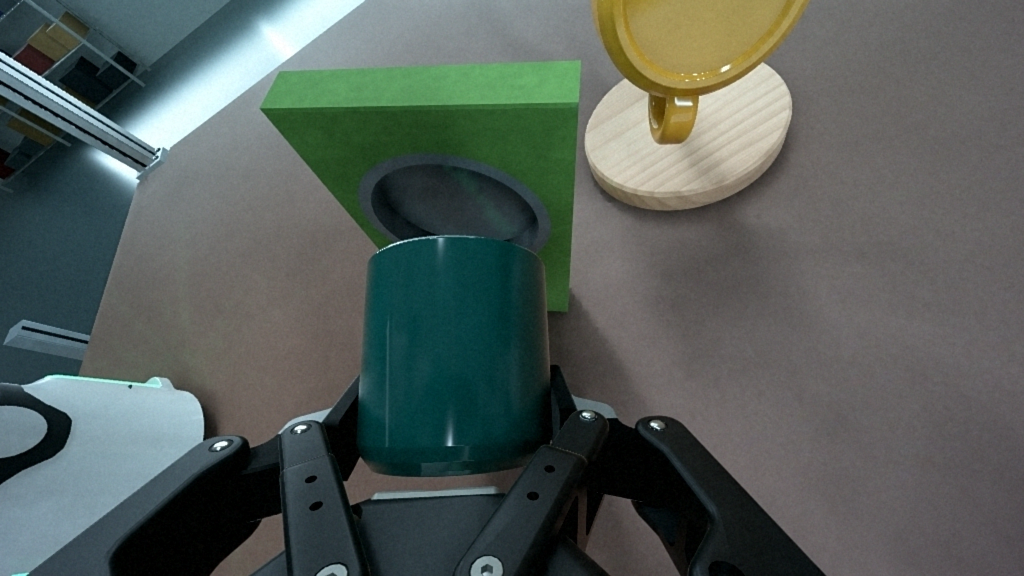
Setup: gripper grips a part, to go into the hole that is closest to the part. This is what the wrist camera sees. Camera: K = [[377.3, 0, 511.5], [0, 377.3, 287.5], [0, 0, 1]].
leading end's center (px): (458, 271)
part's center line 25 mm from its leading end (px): (458, 329)
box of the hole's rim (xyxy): [371, 164, 538, 262]
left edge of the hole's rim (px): (371, 204)
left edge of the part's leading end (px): (367, 267)
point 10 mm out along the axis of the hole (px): (452, 241)
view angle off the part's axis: 70.3 degrees
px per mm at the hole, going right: 2.2
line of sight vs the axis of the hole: 57.8 degrees
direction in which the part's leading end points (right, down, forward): [-0.04, -0.96, 0.29]
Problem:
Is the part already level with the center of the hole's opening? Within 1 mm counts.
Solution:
no
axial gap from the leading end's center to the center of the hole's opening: 26.7 mm
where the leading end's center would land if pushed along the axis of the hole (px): (468, 218)
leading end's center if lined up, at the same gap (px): (445, 274)
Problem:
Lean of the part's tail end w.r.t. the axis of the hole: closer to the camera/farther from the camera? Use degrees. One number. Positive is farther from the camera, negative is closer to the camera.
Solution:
+5.0
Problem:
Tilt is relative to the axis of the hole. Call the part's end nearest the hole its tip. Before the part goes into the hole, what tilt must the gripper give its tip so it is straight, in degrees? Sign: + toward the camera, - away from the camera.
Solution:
-5.0°
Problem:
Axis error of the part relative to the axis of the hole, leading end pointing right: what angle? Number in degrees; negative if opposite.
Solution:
-10.0
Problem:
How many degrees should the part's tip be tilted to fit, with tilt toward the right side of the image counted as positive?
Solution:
10.0°
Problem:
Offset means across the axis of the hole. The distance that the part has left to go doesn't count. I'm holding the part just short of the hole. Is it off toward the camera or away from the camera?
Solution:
It's off toward the camera.
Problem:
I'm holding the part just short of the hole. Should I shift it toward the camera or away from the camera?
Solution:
I should shift it away from the camera.
